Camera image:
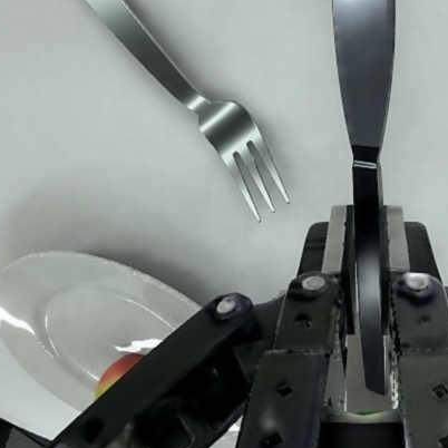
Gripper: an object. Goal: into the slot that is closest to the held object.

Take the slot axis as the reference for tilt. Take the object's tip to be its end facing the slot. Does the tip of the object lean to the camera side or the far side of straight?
It leans to the camera side, by 4.7°.
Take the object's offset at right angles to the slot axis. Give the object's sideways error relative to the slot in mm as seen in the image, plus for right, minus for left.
+4 mm
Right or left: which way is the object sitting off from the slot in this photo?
right
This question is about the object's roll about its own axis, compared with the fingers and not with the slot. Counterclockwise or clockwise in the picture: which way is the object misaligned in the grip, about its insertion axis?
clockwise
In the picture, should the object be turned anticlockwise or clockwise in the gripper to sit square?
anticlockwise
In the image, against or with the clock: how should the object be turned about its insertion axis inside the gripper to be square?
against the clock
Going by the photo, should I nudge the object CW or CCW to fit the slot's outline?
Nudge it 29.3° CCW.
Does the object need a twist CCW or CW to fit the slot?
It needs a 29.3° twist CCW.
